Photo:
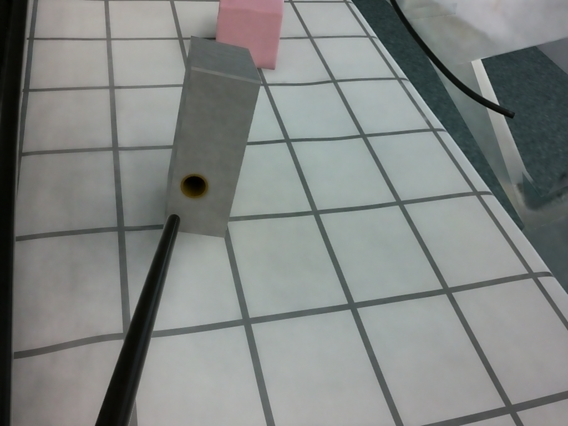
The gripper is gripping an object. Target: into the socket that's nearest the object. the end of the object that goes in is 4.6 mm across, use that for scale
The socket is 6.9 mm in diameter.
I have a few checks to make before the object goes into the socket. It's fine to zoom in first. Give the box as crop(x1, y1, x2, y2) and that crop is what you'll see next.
crop(120, 160, 240, 280)
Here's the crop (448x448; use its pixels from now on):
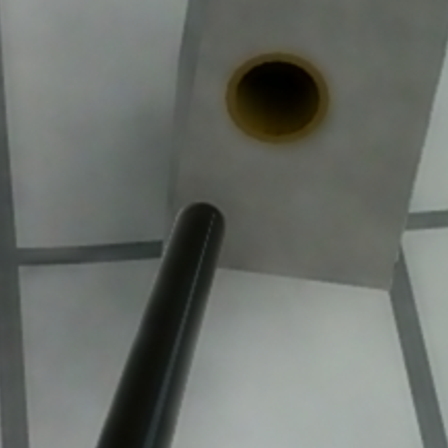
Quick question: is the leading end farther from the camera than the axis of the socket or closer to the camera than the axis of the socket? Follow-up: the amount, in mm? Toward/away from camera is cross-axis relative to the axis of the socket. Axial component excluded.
8 mm farther
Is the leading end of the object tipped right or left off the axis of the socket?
Right
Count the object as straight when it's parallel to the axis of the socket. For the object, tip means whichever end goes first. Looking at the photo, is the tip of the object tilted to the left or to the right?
To the right.
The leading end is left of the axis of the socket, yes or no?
Yes
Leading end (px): (202, 218)
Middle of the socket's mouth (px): (277, 98)
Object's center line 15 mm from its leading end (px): (173, 317)
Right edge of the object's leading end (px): (228, 220)
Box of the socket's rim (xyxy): [234, 60, 320, 136]
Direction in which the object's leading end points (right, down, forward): [-0.03, -0.48, 0.87]
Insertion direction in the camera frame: [-0.15, -0.50, 0.85]
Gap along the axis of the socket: 6 mm
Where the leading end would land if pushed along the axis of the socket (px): (204, 183)
